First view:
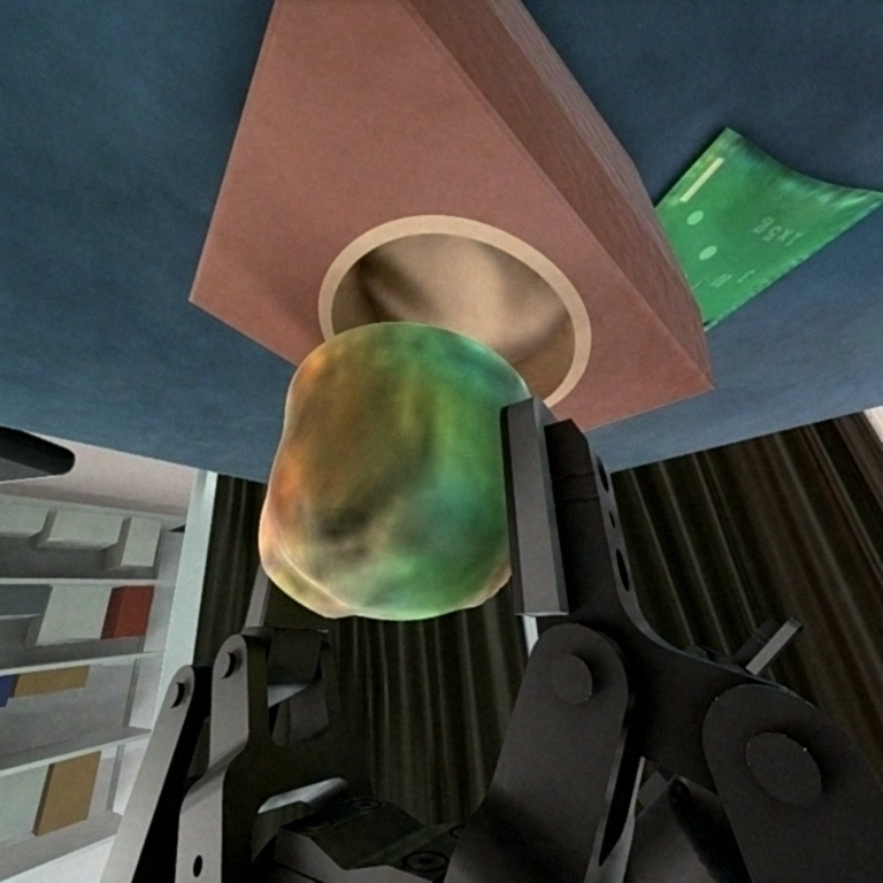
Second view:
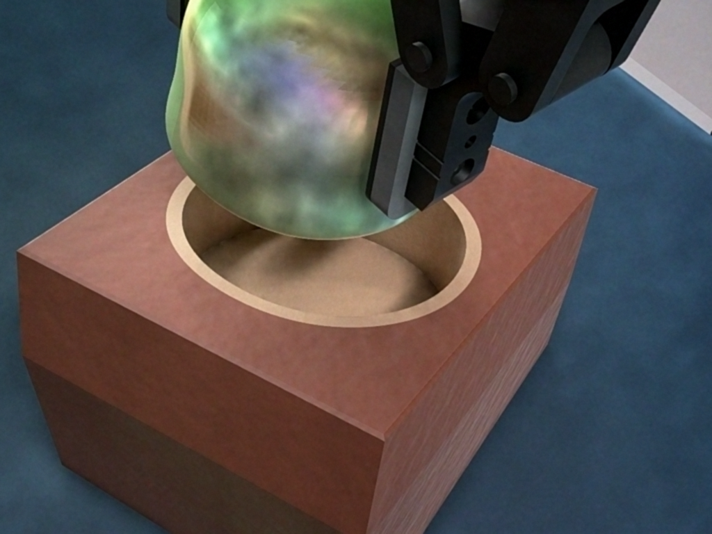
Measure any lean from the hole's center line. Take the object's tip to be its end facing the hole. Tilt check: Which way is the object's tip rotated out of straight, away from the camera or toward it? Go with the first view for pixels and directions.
The tip is rotated 4° away from the camera.
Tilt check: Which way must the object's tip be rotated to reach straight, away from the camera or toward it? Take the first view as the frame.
The tip must be rotated 4° toward the camera.
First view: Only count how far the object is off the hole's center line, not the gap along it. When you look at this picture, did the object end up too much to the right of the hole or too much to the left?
left
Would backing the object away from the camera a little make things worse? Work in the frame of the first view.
Yes
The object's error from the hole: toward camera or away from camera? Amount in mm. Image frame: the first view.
Away from camera, 7.0 mm.
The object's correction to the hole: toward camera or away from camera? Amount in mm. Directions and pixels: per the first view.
Toward camera, 7.0 mm.
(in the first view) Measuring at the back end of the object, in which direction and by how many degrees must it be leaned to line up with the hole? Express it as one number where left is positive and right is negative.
+8°
